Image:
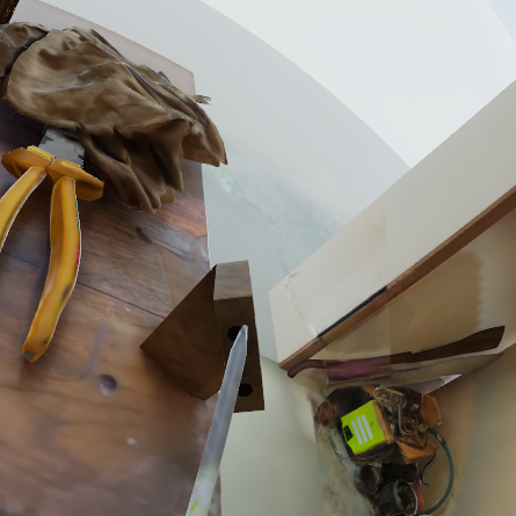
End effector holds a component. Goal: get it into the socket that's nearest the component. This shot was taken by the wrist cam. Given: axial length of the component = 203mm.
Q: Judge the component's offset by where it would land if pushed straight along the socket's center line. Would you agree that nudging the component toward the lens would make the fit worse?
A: Yes
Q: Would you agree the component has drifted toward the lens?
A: Yes
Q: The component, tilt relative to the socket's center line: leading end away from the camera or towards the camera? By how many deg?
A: towards, 18°
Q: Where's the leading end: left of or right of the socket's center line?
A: right
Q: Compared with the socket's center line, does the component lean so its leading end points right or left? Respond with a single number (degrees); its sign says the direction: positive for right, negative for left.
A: +13
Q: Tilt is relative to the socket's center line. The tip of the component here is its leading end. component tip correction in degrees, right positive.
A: -13
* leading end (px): [244, 326]
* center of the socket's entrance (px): [236, 334]
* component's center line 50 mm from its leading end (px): [211, 451]
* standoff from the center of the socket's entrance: 2 mm
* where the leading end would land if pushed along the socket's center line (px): [244, 323]
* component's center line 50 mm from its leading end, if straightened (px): [248, 418]
